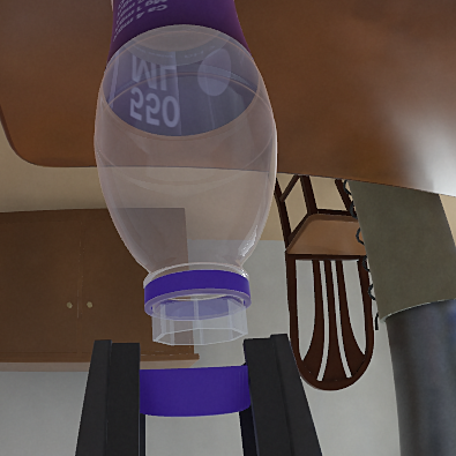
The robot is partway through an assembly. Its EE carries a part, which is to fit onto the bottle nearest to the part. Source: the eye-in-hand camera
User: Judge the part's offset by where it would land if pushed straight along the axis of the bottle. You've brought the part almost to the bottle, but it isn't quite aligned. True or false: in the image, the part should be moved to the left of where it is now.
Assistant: False
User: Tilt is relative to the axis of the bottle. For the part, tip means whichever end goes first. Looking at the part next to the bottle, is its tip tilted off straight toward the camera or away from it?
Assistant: Its tip is tilted off toward the camera.
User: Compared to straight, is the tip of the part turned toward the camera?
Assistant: Yes
